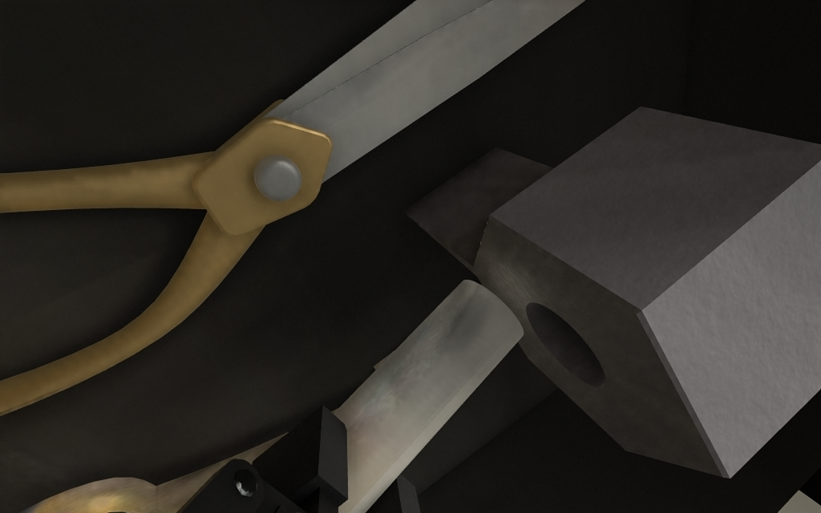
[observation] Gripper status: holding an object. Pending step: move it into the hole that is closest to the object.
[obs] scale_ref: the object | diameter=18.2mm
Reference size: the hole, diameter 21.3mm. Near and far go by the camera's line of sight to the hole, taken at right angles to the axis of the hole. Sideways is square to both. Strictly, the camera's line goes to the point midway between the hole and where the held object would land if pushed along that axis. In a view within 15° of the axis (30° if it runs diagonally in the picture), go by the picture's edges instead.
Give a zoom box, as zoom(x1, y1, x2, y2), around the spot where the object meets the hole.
zoom(150, 43, 620, 513)
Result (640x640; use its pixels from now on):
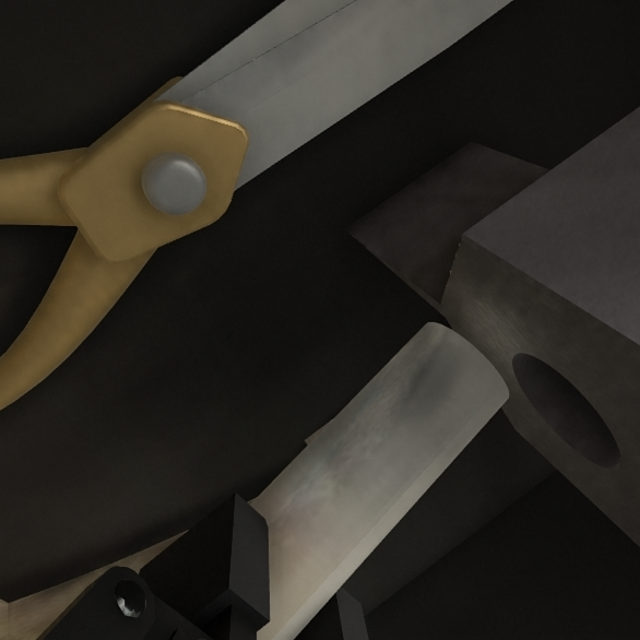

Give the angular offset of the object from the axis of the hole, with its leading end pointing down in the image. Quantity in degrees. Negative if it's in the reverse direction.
-9

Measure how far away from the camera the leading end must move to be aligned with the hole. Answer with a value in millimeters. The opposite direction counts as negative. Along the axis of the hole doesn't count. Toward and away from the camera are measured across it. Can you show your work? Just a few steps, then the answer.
Leading end at (466, 360), hole at (562, 410)
Gap along the axis ≈ 5.0 mm
Pushed straight in, it lands at (489, 342)
Its miss has a component of 10.9 px farther from the camera
Scale that way ≈ 1.94 px/mm
Offset = 10.9 / 1.94 = 5.6 mm
Answer: -5.6

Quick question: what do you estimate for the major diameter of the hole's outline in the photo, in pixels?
152 px

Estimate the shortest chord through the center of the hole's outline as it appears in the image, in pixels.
45 px

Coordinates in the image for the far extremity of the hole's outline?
(542, 418)

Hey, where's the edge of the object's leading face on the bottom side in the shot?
(509, 398)

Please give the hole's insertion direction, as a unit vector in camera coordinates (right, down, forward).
[0.80, -0.57, 0.16]

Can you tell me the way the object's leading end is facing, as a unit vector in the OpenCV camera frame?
[0.70, -0.68, 0.21]

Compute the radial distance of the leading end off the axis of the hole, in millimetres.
16.0 mm
